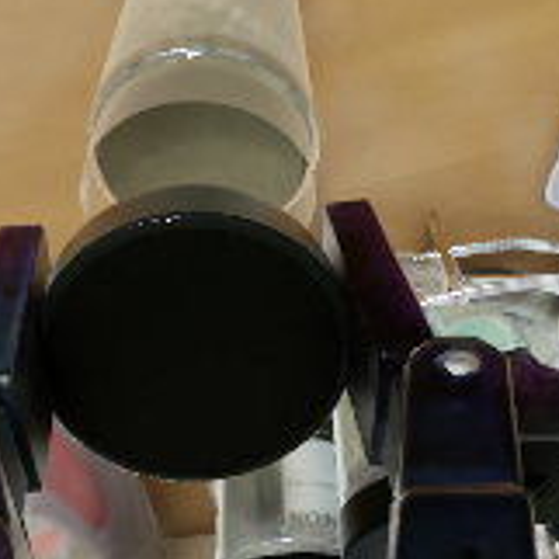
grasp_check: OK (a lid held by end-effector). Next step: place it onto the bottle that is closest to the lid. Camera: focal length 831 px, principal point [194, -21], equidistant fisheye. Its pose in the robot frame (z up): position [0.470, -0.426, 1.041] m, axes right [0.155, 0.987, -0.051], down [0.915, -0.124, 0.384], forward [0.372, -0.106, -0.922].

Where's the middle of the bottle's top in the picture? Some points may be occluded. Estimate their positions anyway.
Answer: [200, 160]
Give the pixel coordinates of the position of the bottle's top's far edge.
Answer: [194, 239]
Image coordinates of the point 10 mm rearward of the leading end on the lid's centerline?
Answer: [193, 354]
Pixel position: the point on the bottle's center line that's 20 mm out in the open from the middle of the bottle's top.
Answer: [194, 232]
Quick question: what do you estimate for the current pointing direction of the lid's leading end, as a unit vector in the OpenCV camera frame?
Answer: [-0.02, -0.08, 1.00]
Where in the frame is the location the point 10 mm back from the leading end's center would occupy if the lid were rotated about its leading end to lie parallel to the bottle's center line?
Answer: [189, 370]
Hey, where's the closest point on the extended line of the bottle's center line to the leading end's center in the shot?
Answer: [190, 290]
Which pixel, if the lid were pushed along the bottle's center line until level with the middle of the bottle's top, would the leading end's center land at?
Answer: [202, 190]
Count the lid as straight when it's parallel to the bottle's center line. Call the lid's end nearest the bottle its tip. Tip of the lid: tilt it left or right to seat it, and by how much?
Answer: Right by 3°
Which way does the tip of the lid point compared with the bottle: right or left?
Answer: Left
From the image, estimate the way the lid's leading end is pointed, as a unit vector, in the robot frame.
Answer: [0.29, -0.11, -0.95]
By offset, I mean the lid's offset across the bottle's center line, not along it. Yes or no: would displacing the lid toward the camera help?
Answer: Yes
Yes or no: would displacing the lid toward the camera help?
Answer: Yes
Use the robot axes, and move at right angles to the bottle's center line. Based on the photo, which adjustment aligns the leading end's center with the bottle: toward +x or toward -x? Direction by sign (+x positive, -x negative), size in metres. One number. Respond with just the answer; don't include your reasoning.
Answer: -0.0066
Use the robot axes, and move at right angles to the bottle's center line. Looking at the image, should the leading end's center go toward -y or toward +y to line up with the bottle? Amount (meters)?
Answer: +y, 0.0007 m
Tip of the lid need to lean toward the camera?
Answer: Yes
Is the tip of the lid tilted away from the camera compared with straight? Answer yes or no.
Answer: yes
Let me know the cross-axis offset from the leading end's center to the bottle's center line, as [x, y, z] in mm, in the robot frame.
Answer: [-6.6, 0.7, 0.0]
